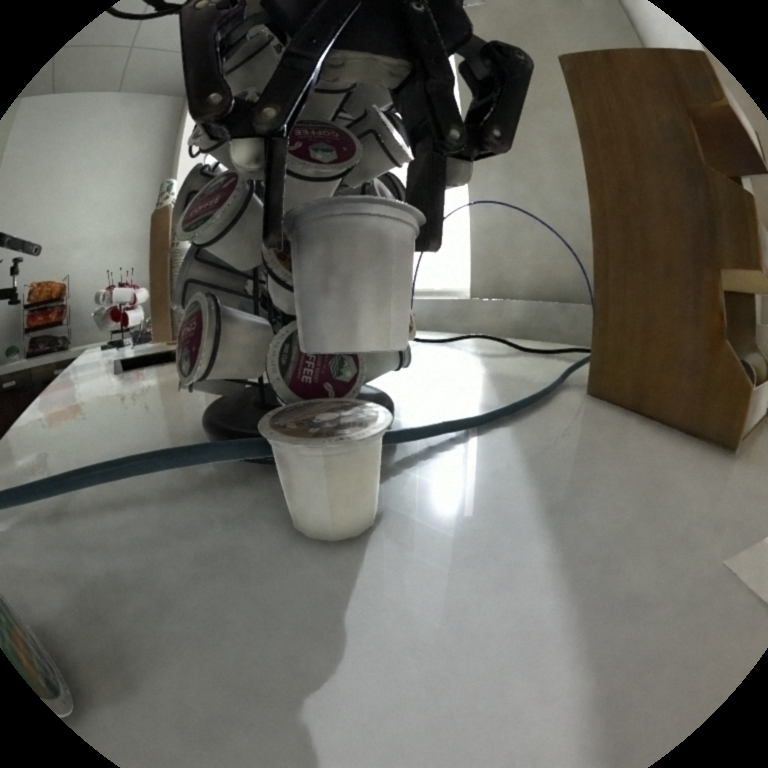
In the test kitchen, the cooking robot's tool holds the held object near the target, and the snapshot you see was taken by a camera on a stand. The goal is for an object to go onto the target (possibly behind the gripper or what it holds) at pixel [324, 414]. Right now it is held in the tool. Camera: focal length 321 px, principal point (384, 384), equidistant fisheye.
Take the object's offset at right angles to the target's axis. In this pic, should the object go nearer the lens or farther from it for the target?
Farther
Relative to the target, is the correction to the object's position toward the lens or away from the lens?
Away from the lens
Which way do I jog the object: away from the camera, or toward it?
away
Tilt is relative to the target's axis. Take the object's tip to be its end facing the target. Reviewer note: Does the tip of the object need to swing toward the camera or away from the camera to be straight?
The tip needs to swing 5° away from the camera.
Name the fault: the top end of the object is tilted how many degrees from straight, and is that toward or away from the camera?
5 degrees away from the camera
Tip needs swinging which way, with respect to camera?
Away from the camera.
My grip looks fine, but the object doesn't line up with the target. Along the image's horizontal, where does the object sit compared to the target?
To the right of it.
